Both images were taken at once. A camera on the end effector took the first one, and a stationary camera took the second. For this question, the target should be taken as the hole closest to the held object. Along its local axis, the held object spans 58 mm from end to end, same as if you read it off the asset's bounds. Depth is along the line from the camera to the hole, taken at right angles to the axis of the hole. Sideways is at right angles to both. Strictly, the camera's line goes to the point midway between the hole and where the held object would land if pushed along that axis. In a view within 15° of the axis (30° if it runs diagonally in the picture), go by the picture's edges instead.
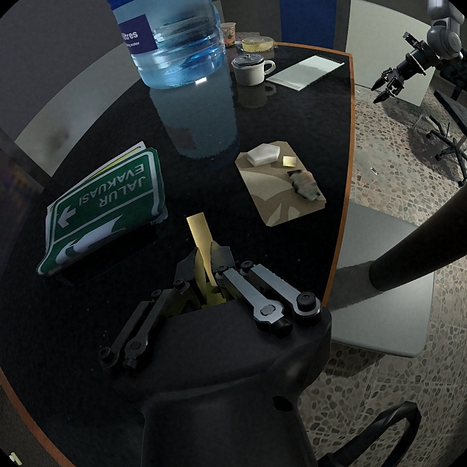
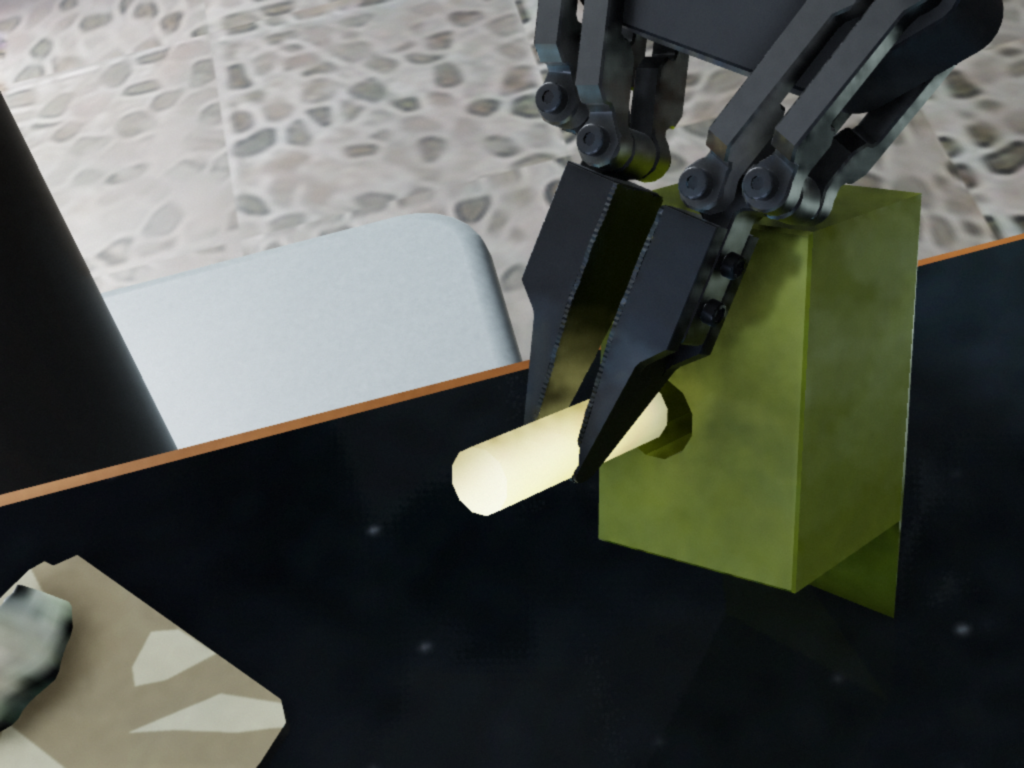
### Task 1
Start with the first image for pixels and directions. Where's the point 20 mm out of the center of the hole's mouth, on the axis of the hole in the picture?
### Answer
(213, 266)

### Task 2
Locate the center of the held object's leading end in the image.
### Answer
(219, 282)

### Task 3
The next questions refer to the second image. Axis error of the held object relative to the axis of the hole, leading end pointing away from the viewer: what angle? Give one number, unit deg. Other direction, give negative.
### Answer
0.5

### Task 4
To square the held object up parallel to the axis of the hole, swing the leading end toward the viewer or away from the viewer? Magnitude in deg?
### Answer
Toward, 0.5°

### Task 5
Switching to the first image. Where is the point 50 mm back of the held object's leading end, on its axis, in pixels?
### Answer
(198, 224)

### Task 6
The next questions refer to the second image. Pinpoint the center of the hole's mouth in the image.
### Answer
(656, 417)

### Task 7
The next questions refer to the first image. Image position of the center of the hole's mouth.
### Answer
(221, 288)

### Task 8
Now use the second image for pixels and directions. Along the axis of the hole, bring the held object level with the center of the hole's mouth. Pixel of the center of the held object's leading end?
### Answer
(657, 403)

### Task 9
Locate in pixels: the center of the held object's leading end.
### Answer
(641, 411)

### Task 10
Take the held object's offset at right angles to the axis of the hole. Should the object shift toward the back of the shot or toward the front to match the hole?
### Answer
Toward the back

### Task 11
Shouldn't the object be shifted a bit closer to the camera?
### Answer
No

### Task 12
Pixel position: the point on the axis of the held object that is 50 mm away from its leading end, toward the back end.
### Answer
(504, 470)

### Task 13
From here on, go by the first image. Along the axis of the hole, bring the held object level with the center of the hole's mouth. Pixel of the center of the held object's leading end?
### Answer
(222, 289)

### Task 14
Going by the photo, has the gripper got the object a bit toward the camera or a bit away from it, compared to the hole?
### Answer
A bit toward the camera, 3 mm.
